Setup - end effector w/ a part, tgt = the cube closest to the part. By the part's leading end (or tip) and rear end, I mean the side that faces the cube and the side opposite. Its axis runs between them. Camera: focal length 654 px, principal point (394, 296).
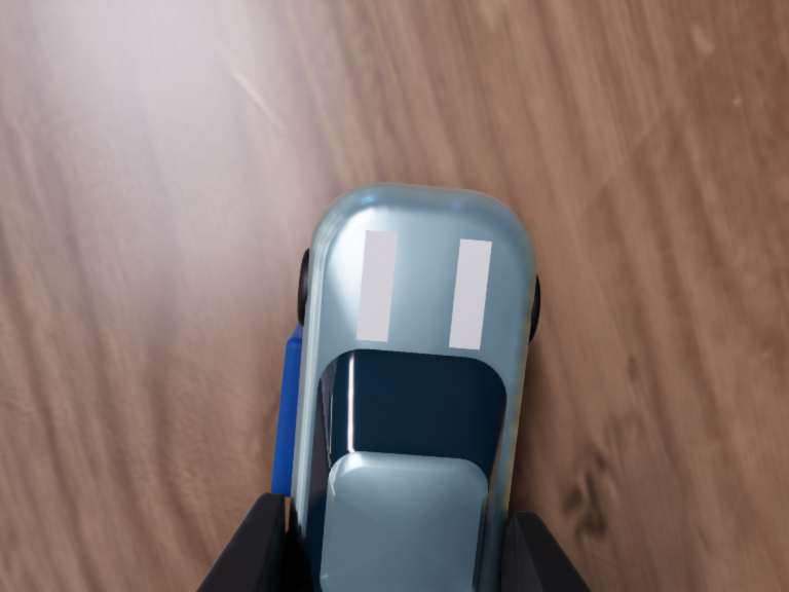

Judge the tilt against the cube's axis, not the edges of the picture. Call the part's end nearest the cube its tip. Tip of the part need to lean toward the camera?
No
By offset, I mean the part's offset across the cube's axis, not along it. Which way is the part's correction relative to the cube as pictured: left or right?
Left
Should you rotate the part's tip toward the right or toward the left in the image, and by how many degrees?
Toward the left, 3.0°
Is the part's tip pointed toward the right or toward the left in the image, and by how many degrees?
Toward the right, 3.0°
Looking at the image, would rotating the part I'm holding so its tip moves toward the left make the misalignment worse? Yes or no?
No
